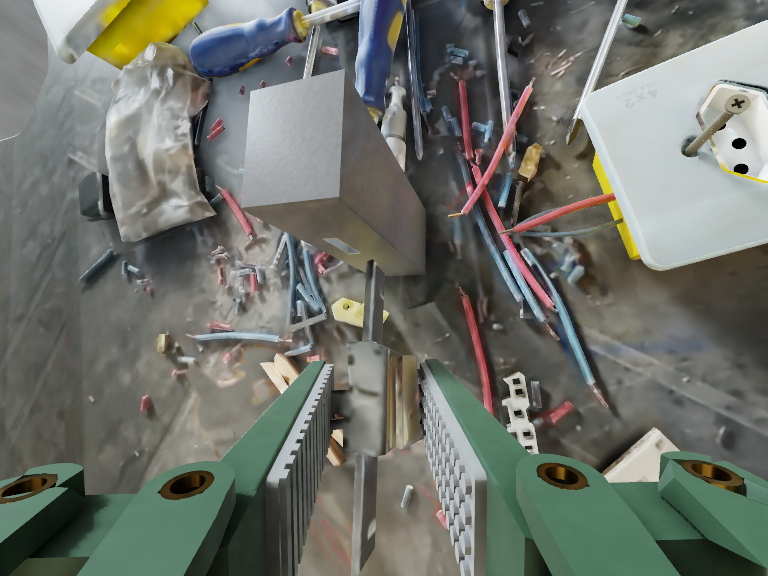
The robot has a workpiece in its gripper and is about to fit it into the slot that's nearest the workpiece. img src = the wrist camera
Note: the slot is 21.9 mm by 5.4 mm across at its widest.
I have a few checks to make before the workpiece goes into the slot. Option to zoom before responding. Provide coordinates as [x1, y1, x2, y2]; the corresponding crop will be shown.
[270, 200, 520, 450]
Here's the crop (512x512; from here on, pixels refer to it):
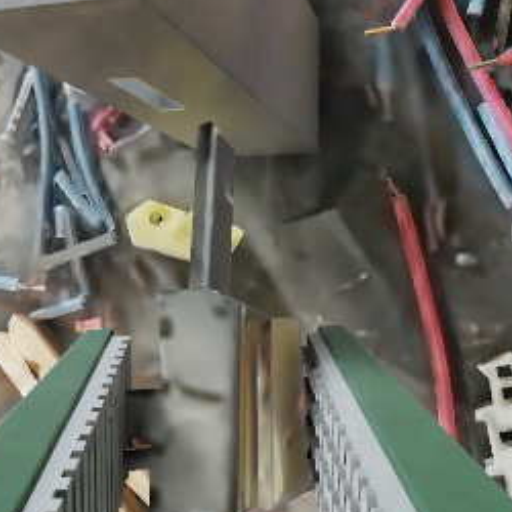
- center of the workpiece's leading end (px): [217, 137]
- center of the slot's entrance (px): [150, 95]
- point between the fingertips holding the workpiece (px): [216, 401]
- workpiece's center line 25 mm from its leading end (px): [214, 268]
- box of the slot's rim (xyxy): [111, 79, 181, 109]
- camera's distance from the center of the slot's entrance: 14.4 cm
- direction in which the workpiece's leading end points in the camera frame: [0.02, -0.97, 0.26]
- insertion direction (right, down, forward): [0.02, -0.99, 0.14]
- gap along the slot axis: 9 mm
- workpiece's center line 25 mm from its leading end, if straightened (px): [214, 269]
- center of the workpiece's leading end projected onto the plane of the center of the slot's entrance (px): [219, 93]
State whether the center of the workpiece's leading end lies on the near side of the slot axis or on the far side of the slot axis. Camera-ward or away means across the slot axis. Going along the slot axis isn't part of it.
near side
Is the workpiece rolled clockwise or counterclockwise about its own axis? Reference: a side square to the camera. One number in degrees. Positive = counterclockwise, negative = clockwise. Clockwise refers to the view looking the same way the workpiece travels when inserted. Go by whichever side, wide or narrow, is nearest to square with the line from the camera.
15
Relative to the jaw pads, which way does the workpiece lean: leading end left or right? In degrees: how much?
2 degrees right
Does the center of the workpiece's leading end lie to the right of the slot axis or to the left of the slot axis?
right
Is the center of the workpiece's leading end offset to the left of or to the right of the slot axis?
right
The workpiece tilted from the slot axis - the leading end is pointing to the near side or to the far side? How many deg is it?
7 degrees to the far side
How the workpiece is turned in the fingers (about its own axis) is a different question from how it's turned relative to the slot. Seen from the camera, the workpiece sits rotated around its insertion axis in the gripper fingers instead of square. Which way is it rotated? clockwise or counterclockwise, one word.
counterclockwise
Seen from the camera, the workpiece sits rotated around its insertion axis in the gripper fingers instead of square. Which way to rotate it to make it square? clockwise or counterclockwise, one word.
clockwise
